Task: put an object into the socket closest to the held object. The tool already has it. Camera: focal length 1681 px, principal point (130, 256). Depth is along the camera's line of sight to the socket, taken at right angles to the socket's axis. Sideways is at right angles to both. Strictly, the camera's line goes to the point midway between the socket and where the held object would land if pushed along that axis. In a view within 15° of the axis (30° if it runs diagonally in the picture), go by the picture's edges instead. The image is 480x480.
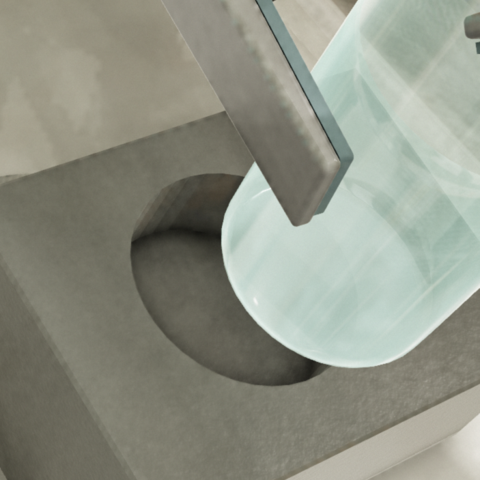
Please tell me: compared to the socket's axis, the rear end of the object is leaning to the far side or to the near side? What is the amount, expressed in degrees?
1 degree to the far side

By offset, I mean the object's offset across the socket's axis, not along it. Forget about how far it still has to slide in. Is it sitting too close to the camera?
No

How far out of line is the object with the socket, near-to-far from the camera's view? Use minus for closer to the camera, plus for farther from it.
+11.5 mm
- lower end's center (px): (324, 270)
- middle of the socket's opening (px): (246, 276)
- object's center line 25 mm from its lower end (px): (376, 207)
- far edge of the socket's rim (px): (304, 206)
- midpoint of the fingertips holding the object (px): (471, 147)
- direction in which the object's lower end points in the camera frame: [-0.34, 0.53, 0.78]
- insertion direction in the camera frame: [-0.34, 0.52, 0.79]
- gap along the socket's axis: 4.3 mm
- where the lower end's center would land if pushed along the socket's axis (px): (315, 280)
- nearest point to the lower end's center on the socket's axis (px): (254, 265)
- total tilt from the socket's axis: 1 degree
